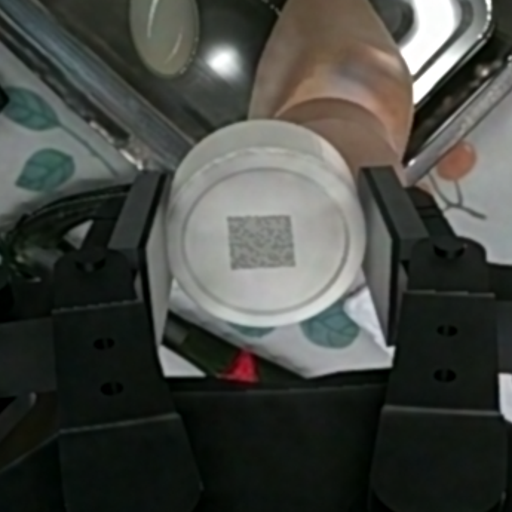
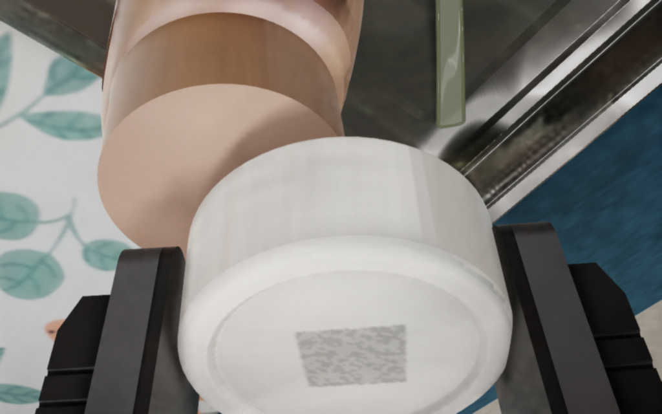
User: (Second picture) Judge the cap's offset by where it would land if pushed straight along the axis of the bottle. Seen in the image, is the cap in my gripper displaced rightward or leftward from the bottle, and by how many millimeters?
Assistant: Rightward, 15.4 mm

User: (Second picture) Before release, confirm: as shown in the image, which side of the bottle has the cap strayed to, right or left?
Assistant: Right

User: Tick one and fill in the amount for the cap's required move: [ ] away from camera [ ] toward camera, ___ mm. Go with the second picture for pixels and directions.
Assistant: Toward camera, 1.6 mm

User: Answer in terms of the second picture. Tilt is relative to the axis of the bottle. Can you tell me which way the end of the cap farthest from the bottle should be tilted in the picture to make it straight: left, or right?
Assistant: Right
